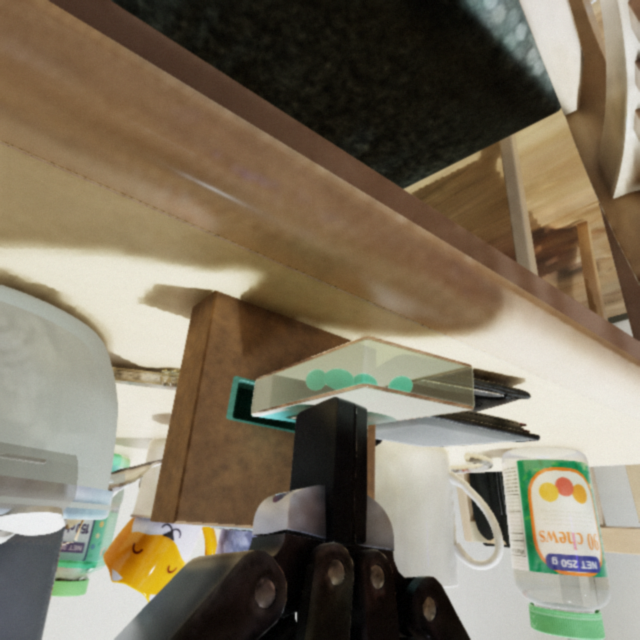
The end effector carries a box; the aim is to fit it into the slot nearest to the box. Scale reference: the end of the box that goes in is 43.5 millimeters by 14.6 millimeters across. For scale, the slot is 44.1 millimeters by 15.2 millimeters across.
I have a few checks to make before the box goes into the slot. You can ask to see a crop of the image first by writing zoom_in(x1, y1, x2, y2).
zoom_in(180, 210, 480, 510)
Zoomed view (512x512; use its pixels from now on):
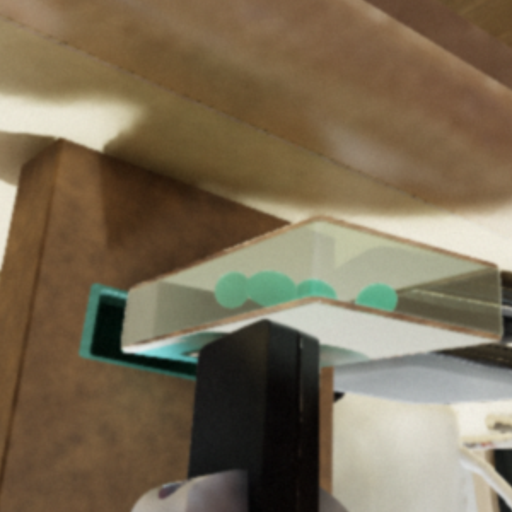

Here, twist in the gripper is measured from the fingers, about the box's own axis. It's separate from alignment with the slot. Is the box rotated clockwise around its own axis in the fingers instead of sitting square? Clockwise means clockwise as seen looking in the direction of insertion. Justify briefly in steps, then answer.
Across its leading end, its midline runs from x=202, y=363 to x=206, y=302
Square in the fingers, that would run from x=199, y=362 to x=210, y=303
So it's rolled about 8° anticlockwise
Answer: no

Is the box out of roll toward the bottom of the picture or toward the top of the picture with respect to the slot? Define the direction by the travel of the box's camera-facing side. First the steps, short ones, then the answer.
Across its leading end, its midline runs from x=202, y=363 to x=206, y=302
Matched to the slot, that would run from x=201, y=363 to x=207, y=302
So it's rolled about 2° toward the bottom of the picture
Answer: down

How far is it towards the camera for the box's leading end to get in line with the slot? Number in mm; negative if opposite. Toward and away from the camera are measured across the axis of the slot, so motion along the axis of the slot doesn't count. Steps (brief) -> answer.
Leading end at x=204, y=332, slot at x=176, y=339
Gap along the axis ≈ 5.4 mm
Pushed straight in, it lands at x=191, y=336
Its miss has a component of 15.7 px further from the camera
Scale that way ≈ 3.42 px/mm
Offset = 15.7 / 3.42 = 4.6 mm
Answer: 4.6

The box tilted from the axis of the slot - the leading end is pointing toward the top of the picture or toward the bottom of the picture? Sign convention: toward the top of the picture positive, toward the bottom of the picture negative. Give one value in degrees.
0

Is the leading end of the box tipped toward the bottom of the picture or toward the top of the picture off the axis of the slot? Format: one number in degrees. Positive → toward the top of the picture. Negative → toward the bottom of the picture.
0

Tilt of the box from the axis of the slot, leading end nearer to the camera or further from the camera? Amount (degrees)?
further, 6°

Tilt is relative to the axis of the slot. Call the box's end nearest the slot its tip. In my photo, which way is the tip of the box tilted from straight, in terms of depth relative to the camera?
Away from the camera

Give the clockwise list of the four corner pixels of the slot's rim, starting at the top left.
x=98, y=287, x=250, y=327, x=246, y=387, x=89, y=354

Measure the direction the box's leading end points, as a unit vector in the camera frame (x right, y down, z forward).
[-0.54, 0.28, 0.79]

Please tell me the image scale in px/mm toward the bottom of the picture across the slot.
4.3

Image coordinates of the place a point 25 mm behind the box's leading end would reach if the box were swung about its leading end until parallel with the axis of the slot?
x=273, y=314

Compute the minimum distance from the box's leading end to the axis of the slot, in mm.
4.6 mm
